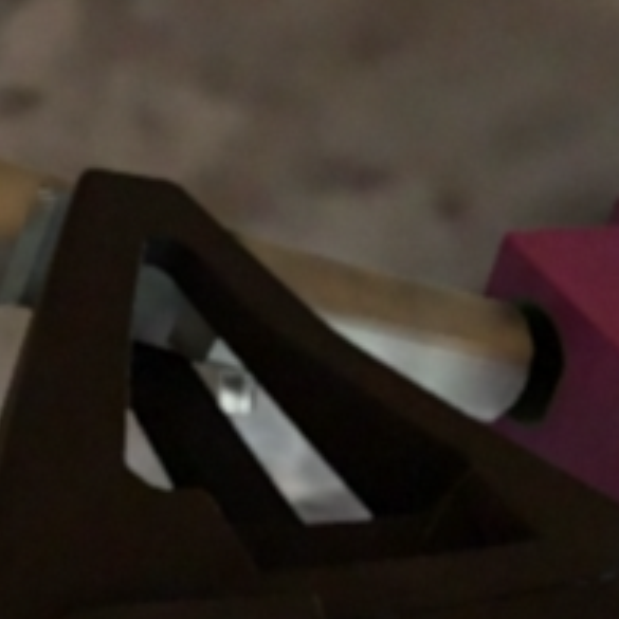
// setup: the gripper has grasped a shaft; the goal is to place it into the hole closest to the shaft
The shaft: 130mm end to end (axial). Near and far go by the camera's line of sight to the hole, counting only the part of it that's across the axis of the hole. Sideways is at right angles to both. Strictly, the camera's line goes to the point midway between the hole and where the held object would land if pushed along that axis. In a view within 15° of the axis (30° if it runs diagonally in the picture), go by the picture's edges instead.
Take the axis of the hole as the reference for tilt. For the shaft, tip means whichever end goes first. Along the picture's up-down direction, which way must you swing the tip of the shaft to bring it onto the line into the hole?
Upward
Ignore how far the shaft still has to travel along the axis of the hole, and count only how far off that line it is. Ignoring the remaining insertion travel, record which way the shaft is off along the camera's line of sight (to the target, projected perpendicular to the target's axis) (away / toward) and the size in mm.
Away, 2 mm
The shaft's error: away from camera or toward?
Away from the camera.
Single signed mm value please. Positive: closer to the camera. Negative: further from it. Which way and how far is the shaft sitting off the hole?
-2
